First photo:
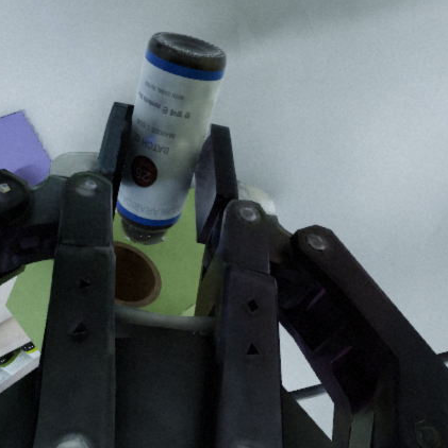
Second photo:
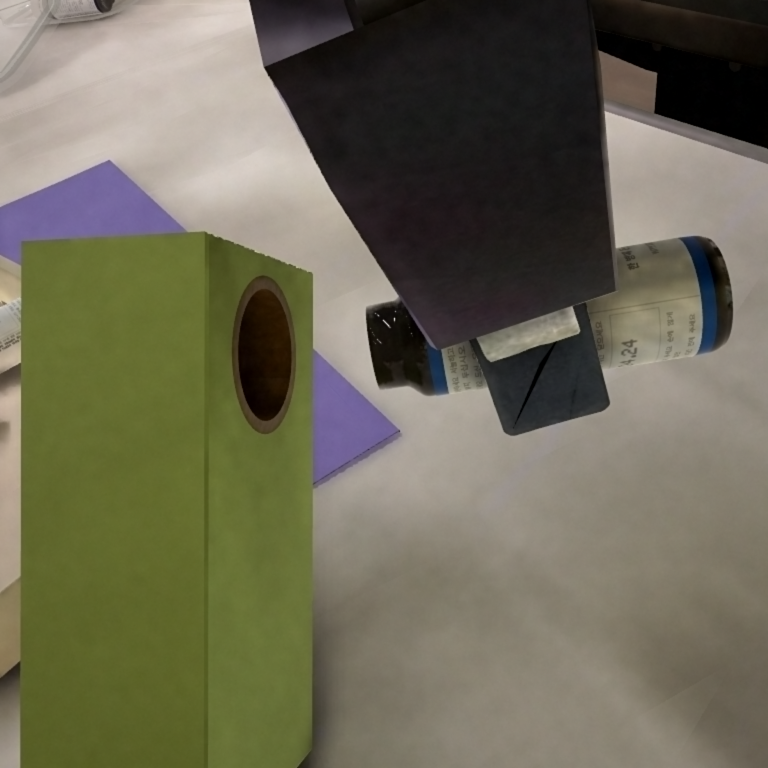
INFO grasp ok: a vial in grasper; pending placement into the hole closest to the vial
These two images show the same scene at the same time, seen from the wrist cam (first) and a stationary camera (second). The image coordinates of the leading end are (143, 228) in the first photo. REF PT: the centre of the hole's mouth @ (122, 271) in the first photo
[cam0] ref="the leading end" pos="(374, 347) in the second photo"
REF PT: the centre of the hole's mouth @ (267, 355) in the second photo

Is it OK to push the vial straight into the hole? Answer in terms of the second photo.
No. Tilt the vial's back end 9° toward the bottom of the picture and 10° toward the viewer, pivoting on its leading end. Then guide it straight in.
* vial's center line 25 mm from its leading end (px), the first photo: (157, 172)
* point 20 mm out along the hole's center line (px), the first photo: (143, 236)
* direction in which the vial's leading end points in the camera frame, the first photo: [-0.25, 0.84, 0.48]
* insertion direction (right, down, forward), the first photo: [-0.47, 0.78, 0.42]
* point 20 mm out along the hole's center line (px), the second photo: (354, 354)
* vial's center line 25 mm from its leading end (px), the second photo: (492, 328)
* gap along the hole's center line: 23.9 mm
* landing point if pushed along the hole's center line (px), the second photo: (268, 349)
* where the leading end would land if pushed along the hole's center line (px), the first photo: (118, 271)
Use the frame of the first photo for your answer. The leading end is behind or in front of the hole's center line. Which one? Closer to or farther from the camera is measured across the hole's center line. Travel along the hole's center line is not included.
in front
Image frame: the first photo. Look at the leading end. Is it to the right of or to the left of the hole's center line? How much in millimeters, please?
1.5 mm left
